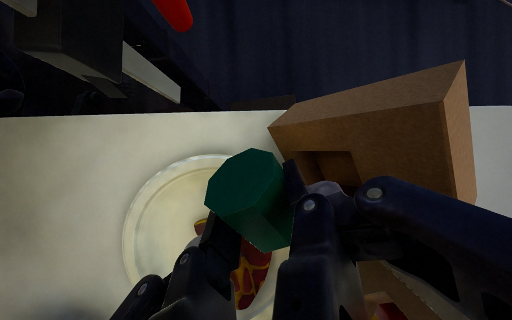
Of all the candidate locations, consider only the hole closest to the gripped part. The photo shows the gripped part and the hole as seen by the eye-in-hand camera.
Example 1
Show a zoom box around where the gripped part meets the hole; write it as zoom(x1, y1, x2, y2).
zoom(200, 50, 420, 270)
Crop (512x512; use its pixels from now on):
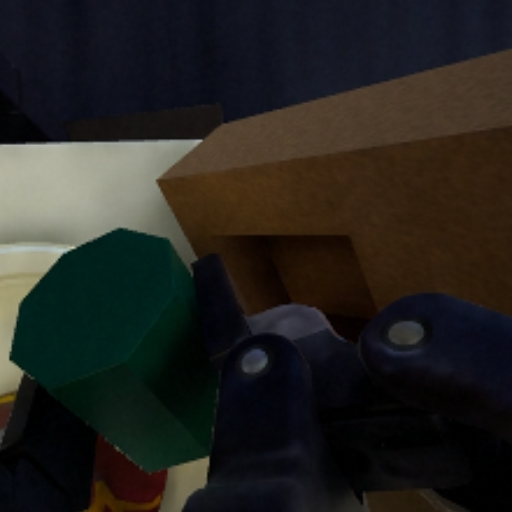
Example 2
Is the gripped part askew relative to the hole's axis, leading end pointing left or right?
left
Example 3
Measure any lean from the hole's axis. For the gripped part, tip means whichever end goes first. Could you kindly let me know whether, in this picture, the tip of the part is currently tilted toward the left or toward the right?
The tip is tilted toward the left.
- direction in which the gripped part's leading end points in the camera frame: [0.60, -0.73, 0.33]
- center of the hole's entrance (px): (299, 301)
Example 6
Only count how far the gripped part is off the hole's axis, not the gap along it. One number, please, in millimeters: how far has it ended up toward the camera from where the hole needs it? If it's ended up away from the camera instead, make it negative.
+1.8 mm
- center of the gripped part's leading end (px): (180, 287)
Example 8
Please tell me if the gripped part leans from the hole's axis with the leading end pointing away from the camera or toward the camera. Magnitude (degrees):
toward, 9°
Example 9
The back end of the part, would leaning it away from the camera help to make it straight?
No
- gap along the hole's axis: 20.1 mm
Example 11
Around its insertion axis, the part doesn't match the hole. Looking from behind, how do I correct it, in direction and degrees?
Counter-clockwise by 11°
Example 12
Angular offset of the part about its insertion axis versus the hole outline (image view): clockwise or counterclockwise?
clockwise
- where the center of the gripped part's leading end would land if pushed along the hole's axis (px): (227, 238)
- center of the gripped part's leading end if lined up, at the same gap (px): (256, 357)
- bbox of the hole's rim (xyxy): [209, 235, 402, 377]
